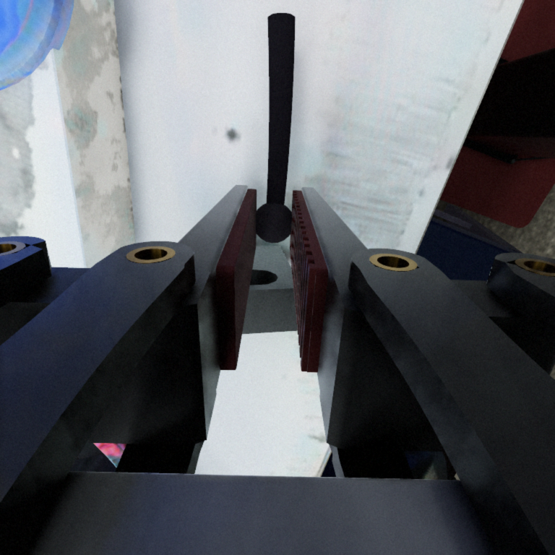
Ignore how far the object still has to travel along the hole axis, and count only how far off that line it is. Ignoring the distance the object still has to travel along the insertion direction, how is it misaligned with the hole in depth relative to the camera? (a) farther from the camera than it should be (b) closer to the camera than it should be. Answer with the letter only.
b
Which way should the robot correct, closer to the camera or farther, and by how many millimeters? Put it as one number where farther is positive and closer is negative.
+2 mm
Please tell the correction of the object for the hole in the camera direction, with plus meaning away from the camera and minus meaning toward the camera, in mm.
+2 mm
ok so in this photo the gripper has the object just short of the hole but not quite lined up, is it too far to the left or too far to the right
too far to the right
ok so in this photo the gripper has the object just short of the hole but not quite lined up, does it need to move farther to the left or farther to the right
farther to the left
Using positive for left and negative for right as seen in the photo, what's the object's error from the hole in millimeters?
-8 mm
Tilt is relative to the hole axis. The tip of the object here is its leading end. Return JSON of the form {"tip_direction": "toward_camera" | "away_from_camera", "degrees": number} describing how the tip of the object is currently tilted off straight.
{"tip_direction": "toward_camera", "degrees": 2.0}
